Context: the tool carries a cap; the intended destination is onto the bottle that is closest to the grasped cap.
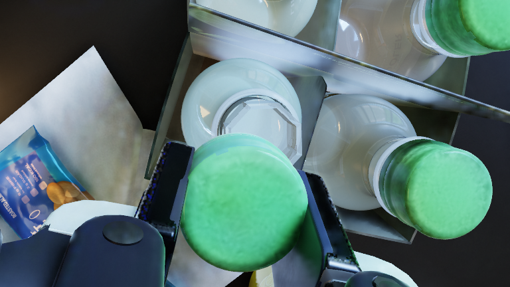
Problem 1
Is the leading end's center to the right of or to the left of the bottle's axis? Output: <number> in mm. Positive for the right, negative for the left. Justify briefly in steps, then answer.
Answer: Leading end at [237, 189], bottle at [264, 141]
Gap along the axis ≈ 13.9 mm
Pushed straight on, it lands at [233, 176]
Its miss has a component of 30.8 px to the left
Scale that way ≈ 3.91 px/mm
Offset = 30.8 / 3.91 = 7.9 mm
=> -7.9
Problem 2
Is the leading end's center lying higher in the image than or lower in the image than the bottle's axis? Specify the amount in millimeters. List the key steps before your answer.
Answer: Leading end at [237, 189], bottle at [264, 141]
Gap along the axis ≈ 13.9 mm
Pushed straight on, it lands at [233, 176]
Its miss has a component of 34.1 px toward the bottom of the picture
Scale that way ≈ 3.88 px/mm
Offset = 34.1 / 3.88 = 8.8 mm
=> 8.8 mm lower
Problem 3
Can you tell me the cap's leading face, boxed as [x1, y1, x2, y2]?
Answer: [179, 132, 294, 244]
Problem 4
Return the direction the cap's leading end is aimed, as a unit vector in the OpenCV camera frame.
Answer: [-0.11, -0.14, 0.98]
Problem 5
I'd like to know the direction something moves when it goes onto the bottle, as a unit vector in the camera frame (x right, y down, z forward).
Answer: [-0.11, -0.14, 0.98]
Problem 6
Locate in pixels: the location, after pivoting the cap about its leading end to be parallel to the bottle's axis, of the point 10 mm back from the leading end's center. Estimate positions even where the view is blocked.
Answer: [241, 200]
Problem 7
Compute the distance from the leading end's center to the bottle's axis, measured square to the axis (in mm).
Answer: 11.8
